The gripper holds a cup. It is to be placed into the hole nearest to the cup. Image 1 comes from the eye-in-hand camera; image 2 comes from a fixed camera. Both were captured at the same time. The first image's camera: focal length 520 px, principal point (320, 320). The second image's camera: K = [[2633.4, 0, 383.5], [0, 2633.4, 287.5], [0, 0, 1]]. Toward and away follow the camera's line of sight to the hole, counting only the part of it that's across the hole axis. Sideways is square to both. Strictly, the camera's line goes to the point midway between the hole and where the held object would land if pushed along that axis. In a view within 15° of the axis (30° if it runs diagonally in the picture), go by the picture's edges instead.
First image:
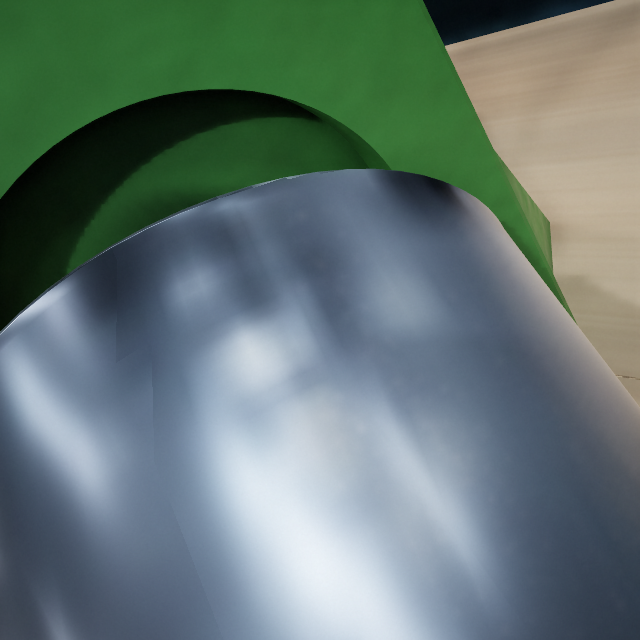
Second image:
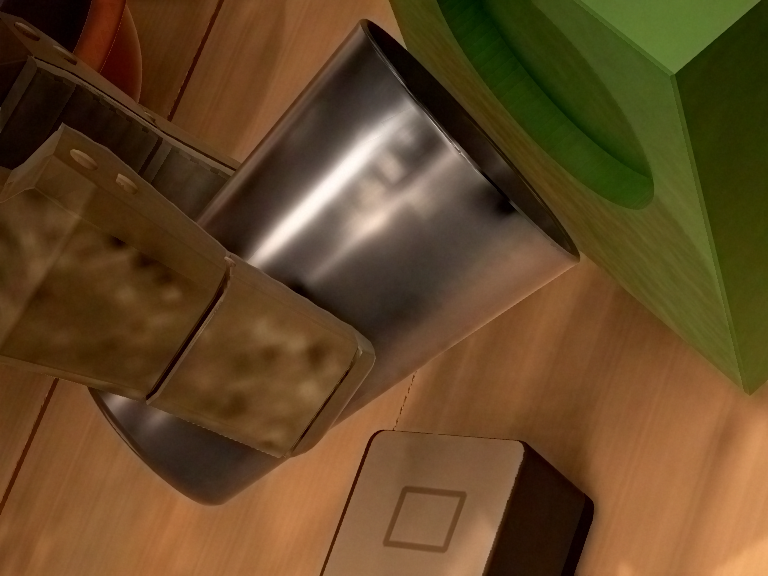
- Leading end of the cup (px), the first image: (274, 414)
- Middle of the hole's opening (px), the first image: (232, 338)
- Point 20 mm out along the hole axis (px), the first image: (273, 407)
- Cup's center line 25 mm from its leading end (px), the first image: (365, 598)
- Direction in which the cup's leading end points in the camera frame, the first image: [-0.44, -0.69, 0.57]
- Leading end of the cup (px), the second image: (473, 138)
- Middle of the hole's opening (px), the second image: (539, 81)
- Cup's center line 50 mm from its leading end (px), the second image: (313, 282)
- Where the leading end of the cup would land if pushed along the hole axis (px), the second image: (539, 82)
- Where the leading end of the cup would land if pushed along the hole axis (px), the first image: (232, 342)
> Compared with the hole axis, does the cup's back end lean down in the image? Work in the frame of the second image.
Yes
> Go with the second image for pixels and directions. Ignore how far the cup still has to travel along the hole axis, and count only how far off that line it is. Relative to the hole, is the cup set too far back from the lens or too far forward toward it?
Too far back from the lens, 1 mm.
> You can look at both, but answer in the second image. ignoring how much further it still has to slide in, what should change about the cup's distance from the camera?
make it closer
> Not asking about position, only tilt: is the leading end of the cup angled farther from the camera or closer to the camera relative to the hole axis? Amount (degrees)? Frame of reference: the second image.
Closer, 19.5°
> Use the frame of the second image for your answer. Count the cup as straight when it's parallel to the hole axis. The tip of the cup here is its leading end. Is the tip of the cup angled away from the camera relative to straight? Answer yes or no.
no
